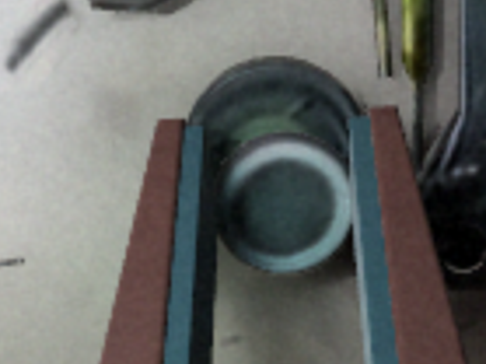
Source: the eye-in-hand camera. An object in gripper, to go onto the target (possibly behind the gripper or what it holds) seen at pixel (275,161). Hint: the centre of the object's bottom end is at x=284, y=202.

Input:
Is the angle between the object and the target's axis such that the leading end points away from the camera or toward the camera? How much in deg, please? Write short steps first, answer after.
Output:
Leading end at x=284, y=202
10 mm back along its center line: x=283, y=219
If it were straight, that would be at x=284, y=223
The difference has a component of 4.0 px toward the camera
At about 6.12 px/mm, that's 4.0 / 6.12 = 0.7 mm
Its rear end leans asin(0.7 / 10) = 4° that way, so its leading end points away from the camera
Final answer: Away, 4°
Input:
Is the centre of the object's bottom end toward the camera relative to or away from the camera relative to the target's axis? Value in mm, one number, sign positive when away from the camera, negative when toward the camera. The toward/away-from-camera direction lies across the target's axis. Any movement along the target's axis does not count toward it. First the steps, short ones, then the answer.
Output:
Leading end at x=284, y=202, target at x=275, y=161
Gap along the axis ≈ 6.7 mm
Pushed straight on, it lands at x=285, y=189
Its miss has a component of 27.1 px away from the camera
Scale that way ≈ 5.69 px/mm
Offset = 27.1 / 5.69 = 4.8 mm
Final answer: 4.8
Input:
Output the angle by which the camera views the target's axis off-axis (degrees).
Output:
17°
